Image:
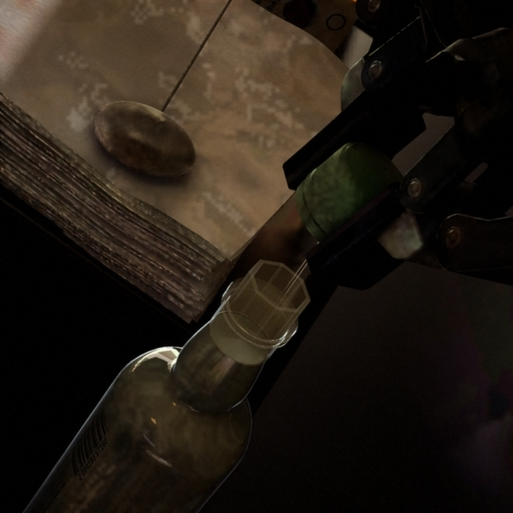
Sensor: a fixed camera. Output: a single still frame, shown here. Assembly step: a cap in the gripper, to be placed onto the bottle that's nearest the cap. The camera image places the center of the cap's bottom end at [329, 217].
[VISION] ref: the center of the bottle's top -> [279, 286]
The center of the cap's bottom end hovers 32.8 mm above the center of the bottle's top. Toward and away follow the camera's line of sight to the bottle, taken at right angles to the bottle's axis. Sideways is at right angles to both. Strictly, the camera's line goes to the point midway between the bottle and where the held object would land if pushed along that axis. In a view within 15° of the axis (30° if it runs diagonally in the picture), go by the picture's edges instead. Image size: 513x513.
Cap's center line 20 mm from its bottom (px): [377, 177]
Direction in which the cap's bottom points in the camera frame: [-0.61, 0.53, 0.59]
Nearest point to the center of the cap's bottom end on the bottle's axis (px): [336, 212]
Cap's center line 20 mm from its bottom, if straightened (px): [367, 168]
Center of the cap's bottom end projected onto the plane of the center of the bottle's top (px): [273, 291]
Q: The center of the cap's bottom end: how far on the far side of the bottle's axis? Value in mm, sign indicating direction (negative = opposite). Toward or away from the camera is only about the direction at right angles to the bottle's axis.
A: -4.1
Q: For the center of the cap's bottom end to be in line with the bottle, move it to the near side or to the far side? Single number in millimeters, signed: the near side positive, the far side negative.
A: -4.1
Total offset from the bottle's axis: 4.1 mm
